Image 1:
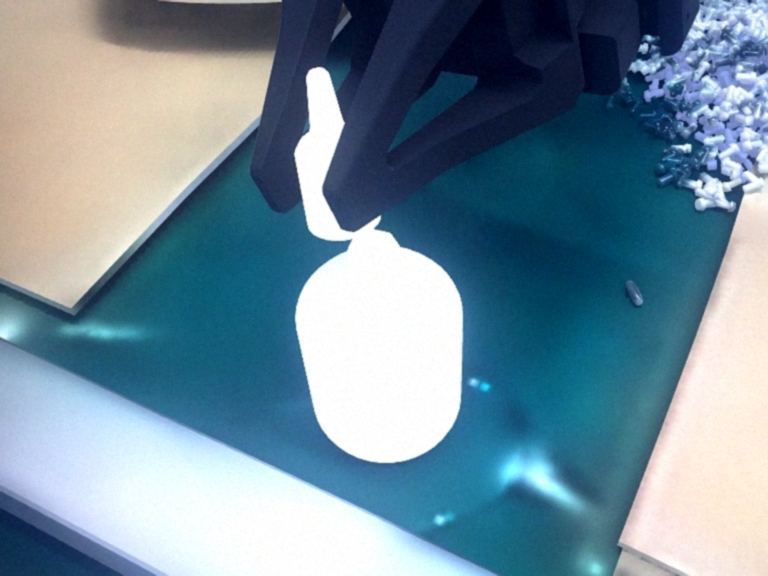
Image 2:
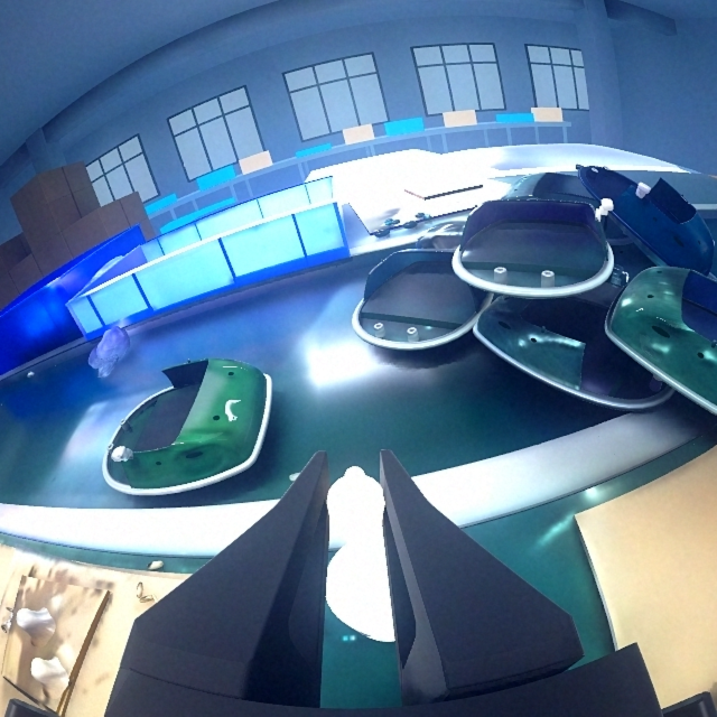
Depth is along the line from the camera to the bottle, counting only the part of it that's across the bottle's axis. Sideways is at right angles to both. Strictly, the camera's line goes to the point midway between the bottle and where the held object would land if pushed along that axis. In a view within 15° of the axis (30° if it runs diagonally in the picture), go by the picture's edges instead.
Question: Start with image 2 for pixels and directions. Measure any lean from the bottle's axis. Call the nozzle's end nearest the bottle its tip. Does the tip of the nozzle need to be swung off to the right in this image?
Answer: Yes.
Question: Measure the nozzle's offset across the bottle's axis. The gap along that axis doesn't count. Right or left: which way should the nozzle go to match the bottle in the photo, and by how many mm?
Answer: Left, 5.3 mm
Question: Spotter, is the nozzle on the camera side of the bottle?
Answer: No
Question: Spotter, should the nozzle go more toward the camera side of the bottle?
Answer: Yes
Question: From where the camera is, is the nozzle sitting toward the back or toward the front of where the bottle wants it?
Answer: back
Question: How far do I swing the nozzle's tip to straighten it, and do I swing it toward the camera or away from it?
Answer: 13°, toward the camera
